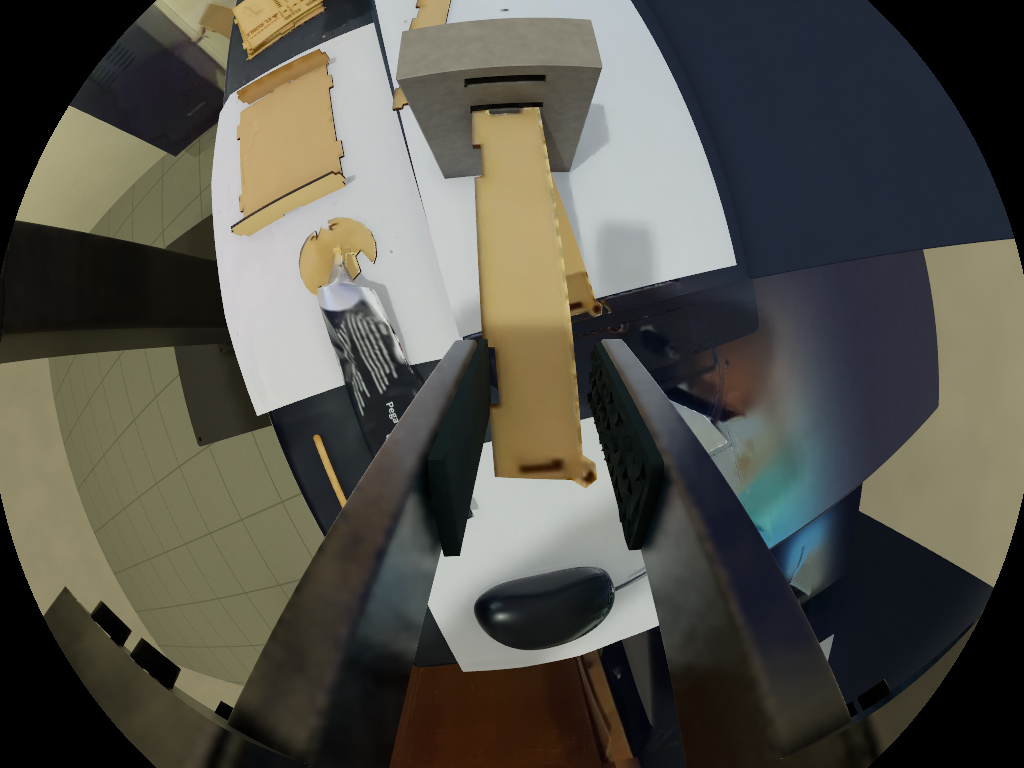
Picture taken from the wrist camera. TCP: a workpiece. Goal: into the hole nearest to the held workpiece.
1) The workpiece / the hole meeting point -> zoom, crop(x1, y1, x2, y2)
crop(310, 70, 640, 400)
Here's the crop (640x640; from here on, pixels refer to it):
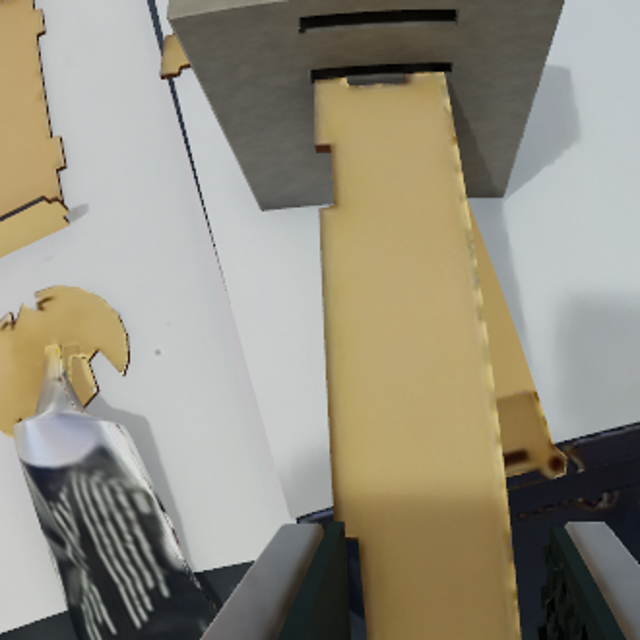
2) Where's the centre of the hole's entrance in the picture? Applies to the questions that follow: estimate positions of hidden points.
(381, 71)
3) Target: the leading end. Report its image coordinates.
(379, 78)
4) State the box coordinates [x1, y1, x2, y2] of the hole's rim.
[307, 62, 453, 83]
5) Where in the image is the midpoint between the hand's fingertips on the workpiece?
(443, 589)
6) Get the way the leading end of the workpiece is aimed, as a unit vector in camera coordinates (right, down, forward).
[-0.07, -0.99, 0.09]
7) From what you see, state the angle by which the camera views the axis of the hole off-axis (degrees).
53°
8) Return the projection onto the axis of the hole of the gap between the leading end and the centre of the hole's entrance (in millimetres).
1.5 mm
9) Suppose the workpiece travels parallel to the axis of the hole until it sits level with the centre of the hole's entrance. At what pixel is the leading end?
(379, 72)
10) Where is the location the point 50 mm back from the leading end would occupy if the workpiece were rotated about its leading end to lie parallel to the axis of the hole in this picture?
(392, 306)
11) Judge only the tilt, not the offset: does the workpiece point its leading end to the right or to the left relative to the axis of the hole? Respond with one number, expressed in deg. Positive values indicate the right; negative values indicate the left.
-1
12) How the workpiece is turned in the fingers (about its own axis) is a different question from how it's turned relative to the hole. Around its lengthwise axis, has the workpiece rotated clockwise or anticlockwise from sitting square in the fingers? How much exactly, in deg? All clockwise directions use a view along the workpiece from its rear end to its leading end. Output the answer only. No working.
clockwise, 2°
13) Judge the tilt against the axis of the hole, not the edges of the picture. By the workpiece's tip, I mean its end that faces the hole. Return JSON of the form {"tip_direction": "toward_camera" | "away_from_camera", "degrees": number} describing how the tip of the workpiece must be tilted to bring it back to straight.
{"tip_direction": "toward_camera", "degrees": 12}
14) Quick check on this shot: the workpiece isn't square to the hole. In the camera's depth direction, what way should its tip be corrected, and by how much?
Toward the camera, 12°
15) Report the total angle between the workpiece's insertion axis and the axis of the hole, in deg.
12°
